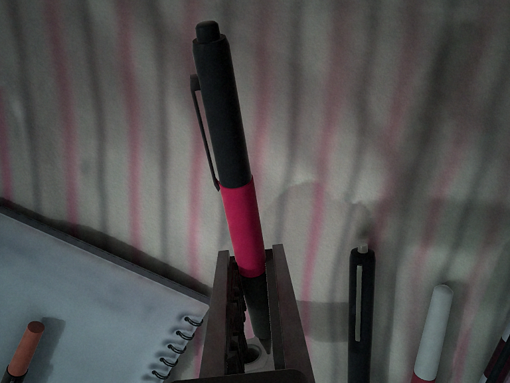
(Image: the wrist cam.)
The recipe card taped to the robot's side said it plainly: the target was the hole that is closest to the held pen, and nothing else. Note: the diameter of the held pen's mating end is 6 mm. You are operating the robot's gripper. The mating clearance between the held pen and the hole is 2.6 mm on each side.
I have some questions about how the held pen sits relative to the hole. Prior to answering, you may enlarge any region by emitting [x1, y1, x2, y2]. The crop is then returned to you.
[210, 263, 330, 383]
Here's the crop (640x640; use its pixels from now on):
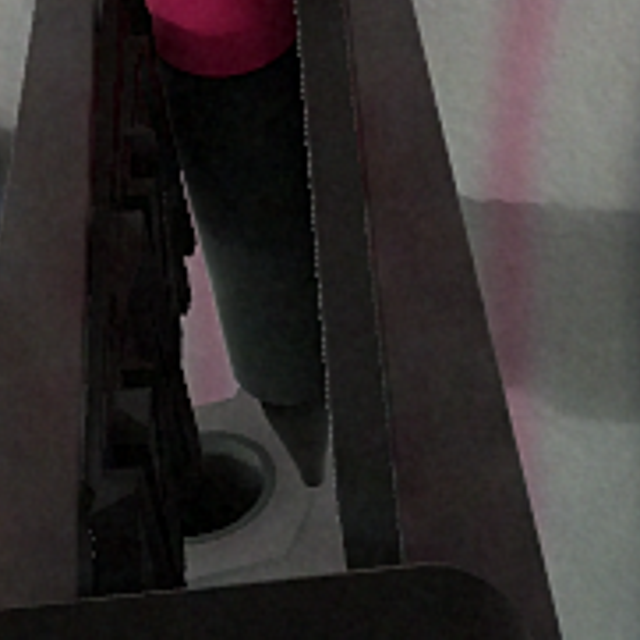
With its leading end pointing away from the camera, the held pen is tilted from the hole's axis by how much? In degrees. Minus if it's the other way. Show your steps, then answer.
If it were straight, the held pen would be seen about 50° from end-on
It's seen about 34° from end-on
Its back end leans 50 - 34 = 16° nearer to the camera, so its leading end points further from the camera
Answer: 16
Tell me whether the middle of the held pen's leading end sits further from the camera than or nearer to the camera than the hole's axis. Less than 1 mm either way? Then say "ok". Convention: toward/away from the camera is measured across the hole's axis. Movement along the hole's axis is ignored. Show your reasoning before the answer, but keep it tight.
Leading end at [313, 476], hole at [198, 486]
Gap along the axis ≈ 0.7 mm
Pushed straight in, it lands at [314, 482]
Its miss has a component of 24.1 px nearer to the camera
Scale that way ≈ 8.52 px/mm
Offset = 24.1 / 8.52 = 2.8 mm
Answer: Nearer
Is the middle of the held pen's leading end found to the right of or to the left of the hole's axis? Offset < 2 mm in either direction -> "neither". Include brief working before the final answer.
Leading end at [313, 476], hole at [198, 486]
Gap along the axis ≈ 0.7 mm
Pushed straight in, it lands at [314, 482]
Its miss has a component of 114.5 px to the right
Scale that way ≈ 12.31 px/mm
Offset = 114.5 / 12.31 = 9.3 mm
Answer: Right
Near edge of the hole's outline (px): [207, 534]
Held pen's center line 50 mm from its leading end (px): [232, 46]
